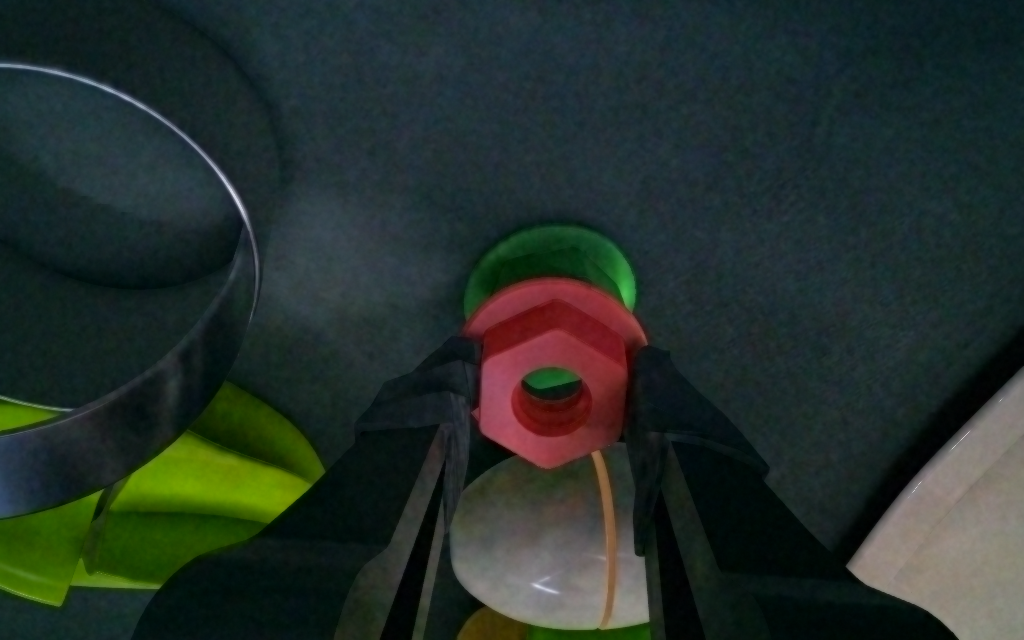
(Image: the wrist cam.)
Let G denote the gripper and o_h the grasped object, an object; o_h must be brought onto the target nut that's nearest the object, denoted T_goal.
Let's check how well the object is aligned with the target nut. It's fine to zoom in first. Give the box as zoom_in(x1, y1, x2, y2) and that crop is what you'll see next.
zoom_in(380, 120, 730, 470)
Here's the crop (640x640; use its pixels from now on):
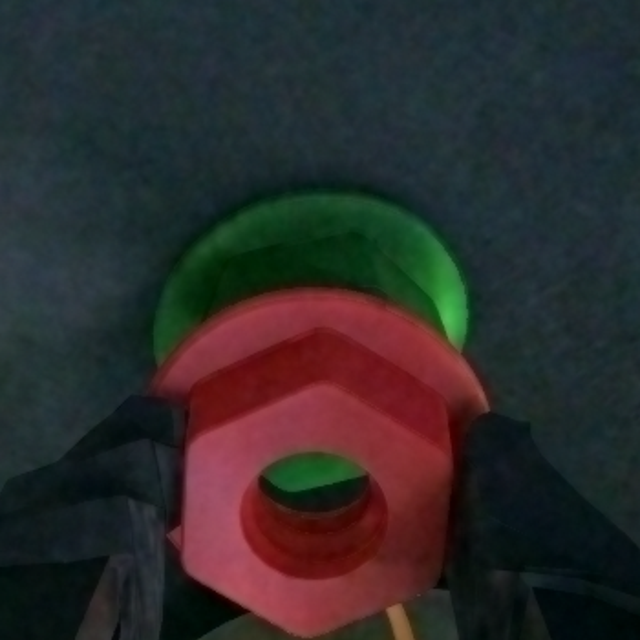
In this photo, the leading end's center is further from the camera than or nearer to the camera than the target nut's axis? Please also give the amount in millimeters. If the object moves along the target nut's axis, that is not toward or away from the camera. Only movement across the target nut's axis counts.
nearer, 1.5 mm
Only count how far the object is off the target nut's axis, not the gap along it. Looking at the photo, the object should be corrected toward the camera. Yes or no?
No
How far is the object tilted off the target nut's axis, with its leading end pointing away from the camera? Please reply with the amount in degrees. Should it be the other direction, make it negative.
12
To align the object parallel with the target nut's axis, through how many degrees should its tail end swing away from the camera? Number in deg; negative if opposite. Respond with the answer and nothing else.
12
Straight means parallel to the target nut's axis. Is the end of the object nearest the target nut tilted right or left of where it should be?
right
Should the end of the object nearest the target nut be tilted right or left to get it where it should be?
left
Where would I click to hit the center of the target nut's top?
[330, 395]
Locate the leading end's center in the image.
[314, 447]
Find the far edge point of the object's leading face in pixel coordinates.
[348, 594]
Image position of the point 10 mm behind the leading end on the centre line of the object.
[314, 499]
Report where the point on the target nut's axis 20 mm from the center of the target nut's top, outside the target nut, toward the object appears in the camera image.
[364, 523]
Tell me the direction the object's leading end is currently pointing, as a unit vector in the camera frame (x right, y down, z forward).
[0.04, -0.43, 0.90]
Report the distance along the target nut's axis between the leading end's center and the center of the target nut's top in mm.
9.3 mm
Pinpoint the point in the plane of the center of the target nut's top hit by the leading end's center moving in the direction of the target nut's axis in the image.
[300, 390]
